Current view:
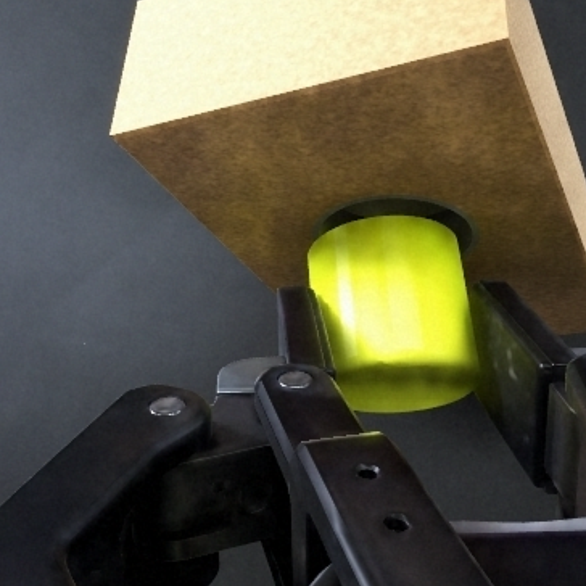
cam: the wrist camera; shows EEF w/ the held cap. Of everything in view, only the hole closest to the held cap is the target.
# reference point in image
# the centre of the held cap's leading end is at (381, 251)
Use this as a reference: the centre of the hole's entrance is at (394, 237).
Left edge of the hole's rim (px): (319, 236)
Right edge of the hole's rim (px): (472, 238)
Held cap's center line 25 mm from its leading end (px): (397, 367)
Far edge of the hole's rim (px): (394, 271)
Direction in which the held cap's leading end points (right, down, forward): [-0.02, -0.84, 0.54]
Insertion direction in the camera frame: [0.10, -0.84, 0.53]
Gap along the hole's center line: 4.4 mm
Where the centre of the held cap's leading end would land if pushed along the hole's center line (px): (381, 233)
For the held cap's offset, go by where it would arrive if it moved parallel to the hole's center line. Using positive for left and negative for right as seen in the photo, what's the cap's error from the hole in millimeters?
+2.6 mm
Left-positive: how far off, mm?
2.6 mm
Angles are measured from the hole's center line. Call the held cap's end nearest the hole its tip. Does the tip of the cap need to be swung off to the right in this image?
Yes.
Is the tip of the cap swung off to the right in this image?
No.
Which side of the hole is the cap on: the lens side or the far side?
the lens side
